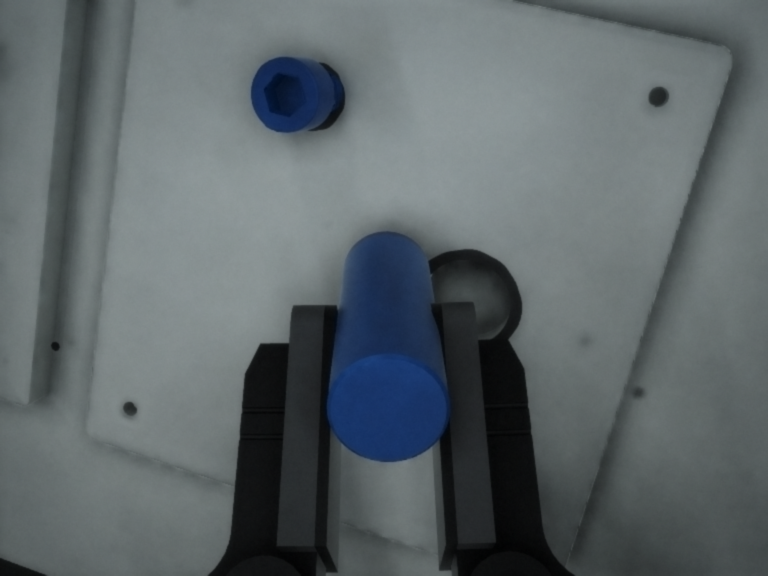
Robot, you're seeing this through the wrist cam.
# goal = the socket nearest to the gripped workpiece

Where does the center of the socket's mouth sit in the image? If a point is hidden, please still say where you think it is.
(465, 303)

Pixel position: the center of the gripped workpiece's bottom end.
(386, 271)

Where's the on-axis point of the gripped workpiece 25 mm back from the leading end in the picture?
(386, 328)

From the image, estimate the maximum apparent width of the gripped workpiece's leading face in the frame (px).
86

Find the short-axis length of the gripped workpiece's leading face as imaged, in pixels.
80

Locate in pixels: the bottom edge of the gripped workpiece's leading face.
(386, 310)

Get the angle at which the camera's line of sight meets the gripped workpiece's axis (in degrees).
21

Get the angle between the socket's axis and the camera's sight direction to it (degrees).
17

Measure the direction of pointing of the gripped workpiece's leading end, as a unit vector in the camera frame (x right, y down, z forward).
[0.00, -0.38, 0.93]

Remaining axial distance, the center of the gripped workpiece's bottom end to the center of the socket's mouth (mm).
8.4 mm

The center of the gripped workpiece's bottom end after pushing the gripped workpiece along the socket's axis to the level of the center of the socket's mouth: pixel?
(396, 262)

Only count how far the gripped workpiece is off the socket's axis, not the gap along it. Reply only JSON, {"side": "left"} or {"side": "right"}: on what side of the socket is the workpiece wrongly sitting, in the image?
{"side": "left"}

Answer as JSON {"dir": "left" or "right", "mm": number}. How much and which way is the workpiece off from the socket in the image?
{"dir": "left", "mm": 13.7}

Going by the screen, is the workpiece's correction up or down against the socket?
The correction is down on the screen.

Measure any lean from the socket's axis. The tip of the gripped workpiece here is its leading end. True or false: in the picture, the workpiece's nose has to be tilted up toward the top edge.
False

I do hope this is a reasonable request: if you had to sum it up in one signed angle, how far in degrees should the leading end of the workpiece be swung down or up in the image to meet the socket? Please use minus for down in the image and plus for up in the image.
-8°

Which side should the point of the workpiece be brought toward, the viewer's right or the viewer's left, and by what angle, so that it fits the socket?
The viewer's right, 13°
